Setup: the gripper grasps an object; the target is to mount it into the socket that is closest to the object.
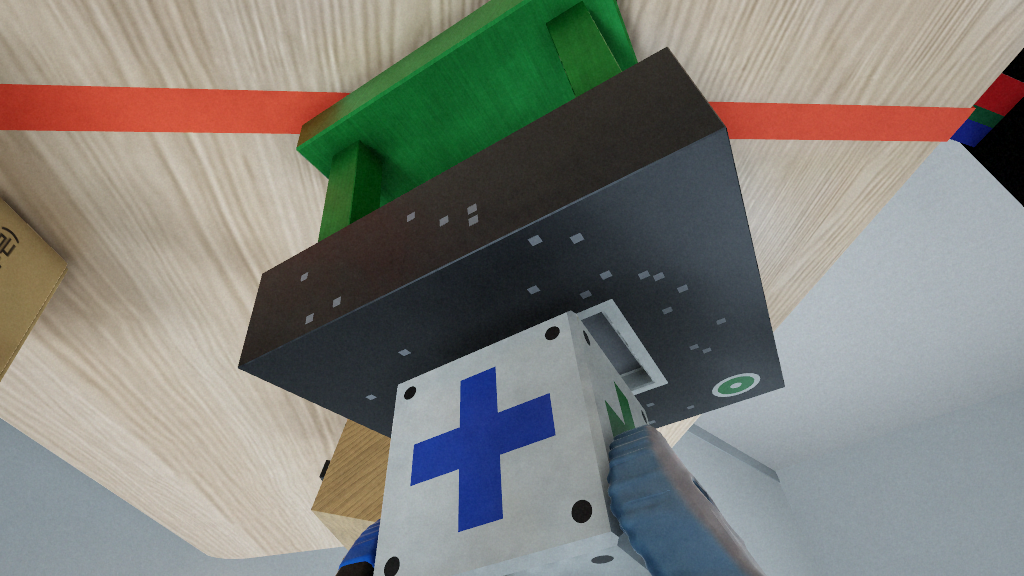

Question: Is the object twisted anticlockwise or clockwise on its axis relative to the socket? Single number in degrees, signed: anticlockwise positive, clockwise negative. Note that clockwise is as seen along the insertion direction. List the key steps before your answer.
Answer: Across its leading end, its midline runs from [450, 425] to [613, 362]
Matched to the socket, that would run from [450, 425] to [613, 363]
So it's rolled about 0°
Answer: 0
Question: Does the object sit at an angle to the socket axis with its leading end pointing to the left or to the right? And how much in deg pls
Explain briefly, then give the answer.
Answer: Leading end at [527, 396]
30 mm back along its center line: [539, 513]
If it were straight, that would be at [547, 518]
The difference has a component of 6.1 px to the left
At about 4.6 px/mm, that's 6.1 / 4.6 = 1.3 mm
Its back end leans asin(1.3 / 30) = 2° that way, so its leading end points to the right
Answer: 2° right
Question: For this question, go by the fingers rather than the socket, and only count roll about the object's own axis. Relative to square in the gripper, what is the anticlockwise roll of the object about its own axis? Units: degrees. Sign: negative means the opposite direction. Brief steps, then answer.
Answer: Across its leading end, its midline runs from [450, 425] to [613, 362]
Square in the fingers, that would run from [451, 426] to [612, 361]
So it's rolled about 1° clockwise
Answer: -1
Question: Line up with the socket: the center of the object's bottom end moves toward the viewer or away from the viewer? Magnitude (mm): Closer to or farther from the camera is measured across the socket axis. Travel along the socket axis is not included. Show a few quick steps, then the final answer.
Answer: Leading end at [527, 396], socket at [557, 379]
Gap along the axis ≈ 16.7 mm
Pushed straight in, it lands at [518, 342]
Its miss has a component of 43.4 px toward the viewer
Scale that way ≈ 1.72 px/mm
Offset = 43.4 / 1.72 = 25.2 mm
Answer: 25.2 mm away
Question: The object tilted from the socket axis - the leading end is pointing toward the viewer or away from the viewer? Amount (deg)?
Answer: 8° away
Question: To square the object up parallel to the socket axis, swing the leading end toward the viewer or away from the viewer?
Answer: Toward
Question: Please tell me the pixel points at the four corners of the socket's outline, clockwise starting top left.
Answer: [448, 375], [603, 312], [654, 382], [525, 428]
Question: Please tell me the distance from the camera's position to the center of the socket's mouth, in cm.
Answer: 16.1 cm
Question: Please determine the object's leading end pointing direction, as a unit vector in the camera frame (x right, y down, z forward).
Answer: [-0.06, -0.68, 0.73]
